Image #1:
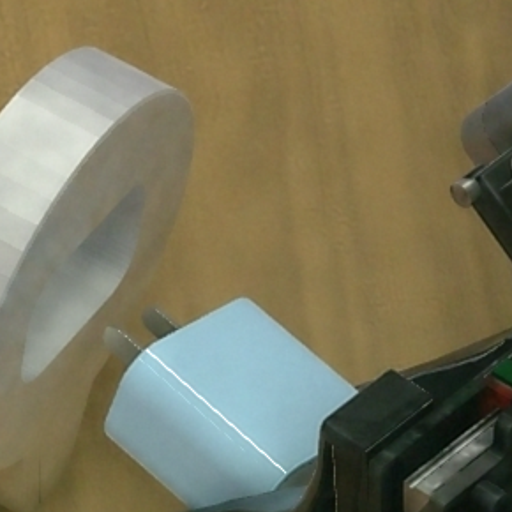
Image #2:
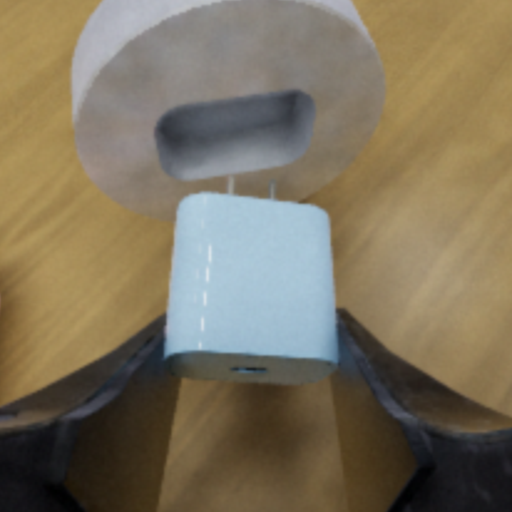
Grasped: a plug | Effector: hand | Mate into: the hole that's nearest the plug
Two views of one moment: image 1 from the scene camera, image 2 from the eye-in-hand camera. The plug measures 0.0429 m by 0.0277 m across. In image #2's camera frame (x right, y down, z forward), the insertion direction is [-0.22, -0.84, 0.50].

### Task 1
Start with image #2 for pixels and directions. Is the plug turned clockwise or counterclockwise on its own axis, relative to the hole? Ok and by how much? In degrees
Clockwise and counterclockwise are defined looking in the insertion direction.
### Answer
Clockwise, 10°
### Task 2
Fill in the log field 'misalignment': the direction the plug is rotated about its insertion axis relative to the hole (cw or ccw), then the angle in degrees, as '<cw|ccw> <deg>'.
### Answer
cw 10
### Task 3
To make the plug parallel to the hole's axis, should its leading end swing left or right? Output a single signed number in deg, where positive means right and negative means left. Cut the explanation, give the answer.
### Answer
-13
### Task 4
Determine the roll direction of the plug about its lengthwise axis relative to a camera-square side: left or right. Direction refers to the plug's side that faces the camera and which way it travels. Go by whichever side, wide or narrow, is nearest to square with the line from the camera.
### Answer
Right
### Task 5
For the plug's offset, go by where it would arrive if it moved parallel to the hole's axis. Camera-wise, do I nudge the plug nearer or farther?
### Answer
nearer
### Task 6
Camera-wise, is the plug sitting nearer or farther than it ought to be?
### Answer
farther
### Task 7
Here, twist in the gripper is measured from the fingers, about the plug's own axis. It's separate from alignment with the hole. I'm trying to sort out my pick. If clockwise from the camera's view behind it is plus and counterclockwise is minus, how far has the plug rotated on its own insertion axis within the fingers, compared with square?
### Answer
14°
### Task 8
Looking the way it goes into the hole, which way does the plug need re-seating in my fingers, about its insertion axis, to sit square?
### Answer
Counterclockwise
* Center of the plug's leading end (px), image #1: (125, 320)
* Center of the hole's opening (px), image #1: (84, 283)
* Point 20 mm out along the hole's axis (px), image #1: (162, 325)
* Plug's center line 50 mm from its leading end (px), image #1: (290, 463)
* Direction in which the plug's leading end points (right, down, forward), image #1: [-0.71, -0.59, 0.40]
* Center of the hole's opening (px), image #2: (237, 138)
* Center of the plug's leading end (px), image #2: (251, 178)
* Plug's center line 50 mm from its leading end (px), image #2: (249, 337)
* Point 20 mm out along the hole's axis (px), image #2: (251, 190)
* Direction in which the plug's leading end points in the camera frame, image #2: [0.01, -0.88, 0.48]
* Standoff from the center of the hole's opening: 10.2 mm
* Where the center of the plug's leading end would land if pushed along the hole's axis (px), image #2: (244, 153)
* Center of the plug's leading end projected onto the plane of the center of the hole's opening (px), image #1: (86, 299)
